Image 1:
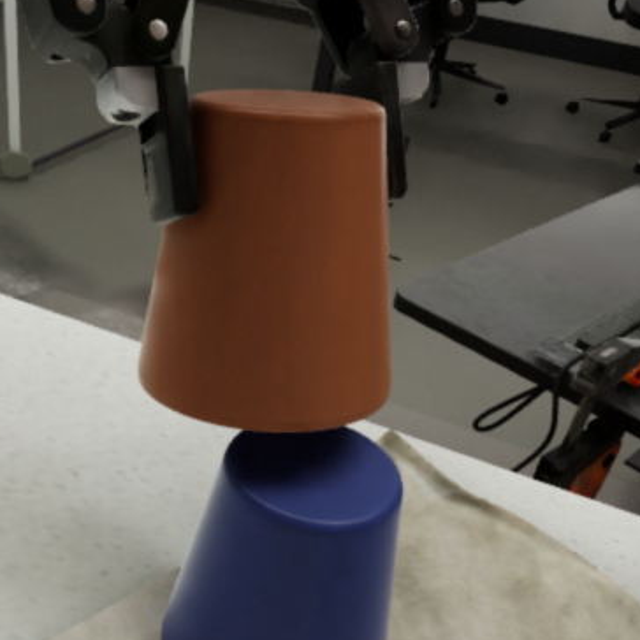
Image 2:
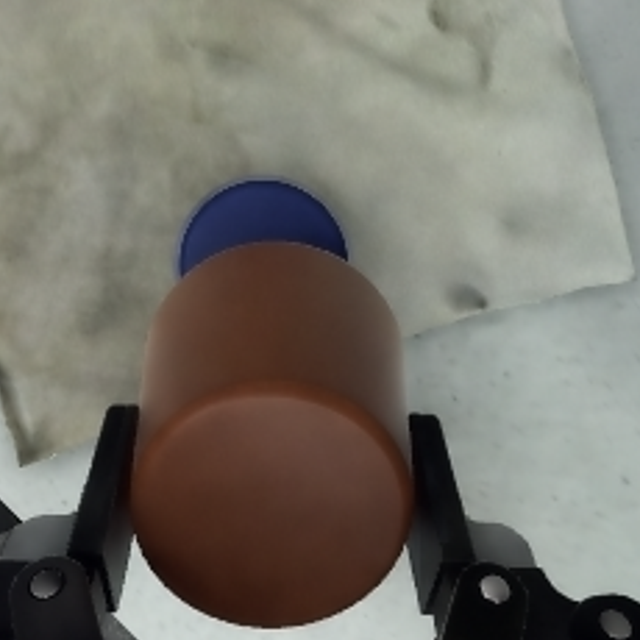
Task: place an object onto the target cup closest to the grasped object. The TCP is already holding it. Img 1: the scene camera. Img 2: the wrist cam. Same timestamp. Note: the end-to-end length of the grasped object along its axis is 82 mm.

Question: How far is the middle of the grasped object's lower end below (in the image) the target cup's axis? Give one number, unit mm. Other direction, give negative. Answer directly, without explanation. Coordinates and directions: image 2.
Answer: 31.0

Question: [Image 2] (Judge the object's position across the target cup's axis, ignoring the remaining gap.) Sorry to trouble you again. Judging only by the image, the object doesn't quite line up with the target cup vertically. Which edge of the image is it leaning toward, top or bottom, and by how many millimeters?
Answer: Bottom, 31.0 mm

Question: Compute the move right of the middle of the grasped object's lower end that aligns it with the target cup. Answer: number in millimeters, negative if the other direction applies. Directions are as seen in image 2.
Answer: -3.2

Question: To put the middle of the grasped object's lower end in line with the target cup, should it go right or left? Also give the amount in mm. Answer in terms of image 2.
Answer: left, 3.2 mm

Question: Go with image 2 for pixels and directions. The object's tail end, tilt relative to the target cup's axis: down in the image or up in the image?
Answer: down

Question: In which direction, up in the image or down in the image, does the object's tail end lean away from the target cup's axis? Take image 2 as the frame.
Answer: down

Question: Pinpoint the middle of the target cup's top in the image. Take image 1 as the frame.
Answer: [314, 465]

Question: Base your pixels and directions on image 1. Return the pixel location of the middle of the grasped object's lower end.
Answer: [262, 378]

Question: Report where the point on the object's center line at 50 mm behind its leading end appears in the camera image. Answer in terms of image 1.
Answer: [276, 217]

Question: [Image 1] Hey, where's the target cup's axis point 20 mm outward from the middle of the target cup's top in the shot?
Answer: [327, 411]

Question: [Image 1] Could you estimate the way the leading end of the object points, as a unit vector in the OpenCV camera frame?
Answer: [-0.03, 0.89, 0.45]

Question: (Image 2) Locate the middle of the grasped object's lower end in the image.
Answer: [275, 369]

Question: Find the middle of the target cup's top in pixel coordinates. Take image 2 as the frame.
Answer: [264, 266]

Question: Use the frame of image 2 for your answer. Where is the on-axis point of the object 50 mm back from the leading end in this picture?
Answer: [274, 442]

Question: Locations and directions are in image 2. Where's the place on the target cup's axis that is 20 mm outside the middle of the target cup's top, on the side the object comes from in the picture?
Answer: [264, 266]

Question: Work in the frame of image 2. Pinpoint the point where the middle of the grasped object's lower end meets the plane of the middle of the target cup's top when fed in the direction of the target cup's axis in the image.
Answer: [275, 363]

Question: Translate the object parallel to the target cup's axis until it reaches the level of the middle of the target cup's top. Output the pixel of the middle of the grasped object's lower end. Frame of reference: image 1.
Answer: [256, 408]
